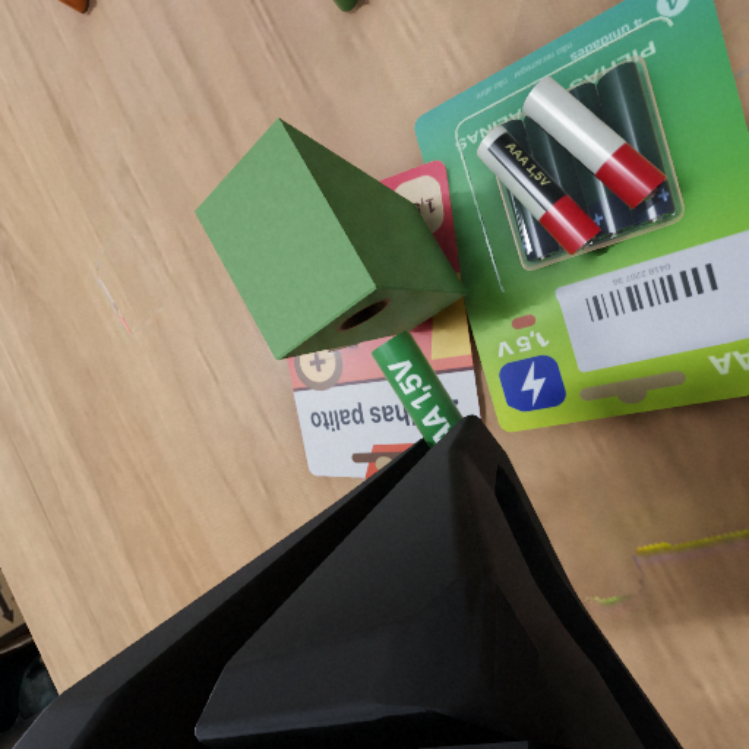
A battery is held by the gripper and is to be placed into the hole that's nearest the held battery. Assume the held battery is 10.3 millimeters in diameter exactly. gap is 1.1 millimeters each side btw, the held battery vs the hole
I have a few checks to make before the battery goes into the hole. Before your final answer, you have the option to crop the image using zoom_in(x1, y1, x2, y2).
zoom_in(220, 210, 480, 470)
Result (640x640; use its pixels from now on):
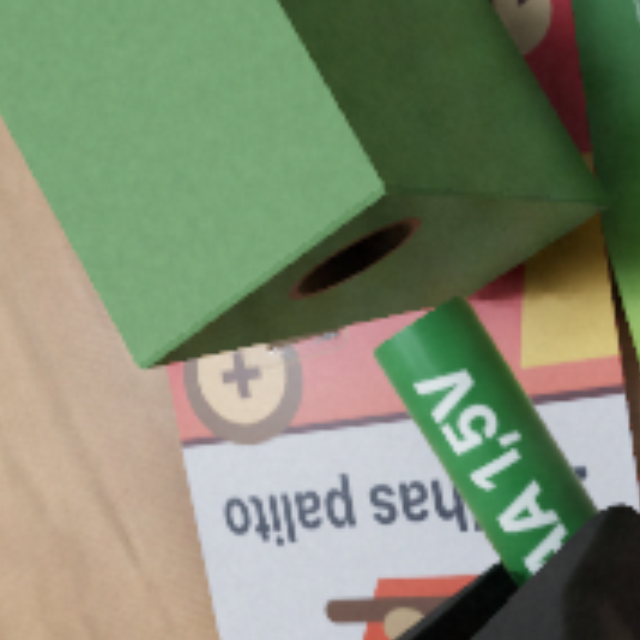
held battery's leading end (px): (416, 321)
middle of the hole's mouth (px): (355, 259)
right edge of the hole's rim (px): (412, 226)
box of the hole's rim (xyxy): [297, 223, 412, 294]
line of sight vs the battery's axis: 87.6 degrees
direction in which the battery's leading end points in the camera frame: [-0.53, -0.85, -0.01]
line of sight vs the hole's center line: 78.3 degrees
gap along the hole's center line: 8 mm
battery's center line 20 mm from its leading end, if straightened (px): (523, 509)

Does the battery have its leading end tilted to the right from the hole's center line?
no

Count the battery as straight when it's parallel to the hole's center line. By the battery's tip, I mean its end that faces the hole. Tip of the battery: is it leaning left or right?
Left.

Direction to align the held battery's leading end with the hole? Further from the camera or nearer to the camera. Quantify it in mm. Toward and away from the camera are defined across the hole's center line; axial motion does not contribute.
0 mm

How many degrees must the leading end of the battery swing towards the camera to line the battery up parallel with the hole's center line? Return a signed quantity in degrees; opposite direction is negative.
-4.5
